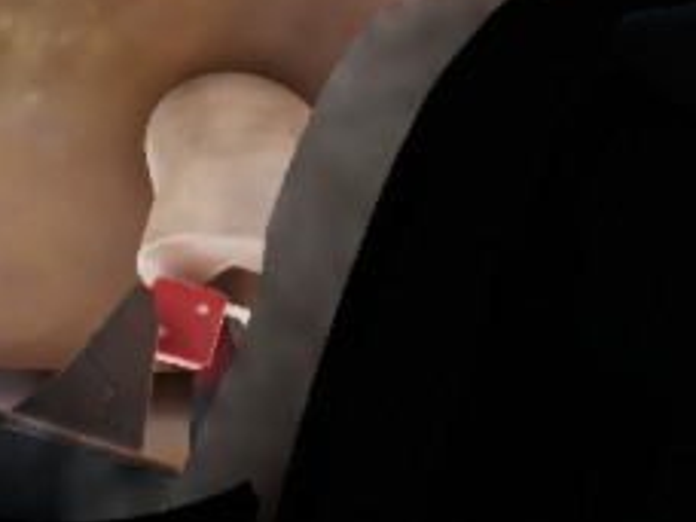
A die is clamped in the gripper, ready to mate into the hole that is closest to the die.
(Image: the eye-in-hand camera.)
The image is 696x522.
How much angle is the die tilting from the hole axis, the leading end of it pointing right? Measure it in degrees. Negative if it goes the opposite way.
3
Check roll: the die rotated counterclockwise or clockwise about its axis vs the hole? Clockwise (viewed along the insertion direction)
counterclockwise
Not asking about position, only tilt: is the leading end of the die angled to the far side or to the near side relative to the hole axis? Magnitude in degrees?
11° to the near side
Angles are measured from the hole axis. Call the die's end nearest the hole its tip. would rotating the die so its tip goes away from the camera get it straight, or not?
yes
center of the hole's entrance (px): (257, 294)
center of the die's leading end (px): (188, 288)
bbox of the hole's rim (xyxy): [193, 263, 326, 320]
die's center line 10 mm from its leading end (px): (174, 338)
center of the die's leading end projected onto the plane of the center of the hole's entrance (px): (190, 280)
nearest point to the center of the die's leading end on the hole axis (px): (255, 302)
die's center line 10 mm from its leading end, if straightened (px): (176, 337)
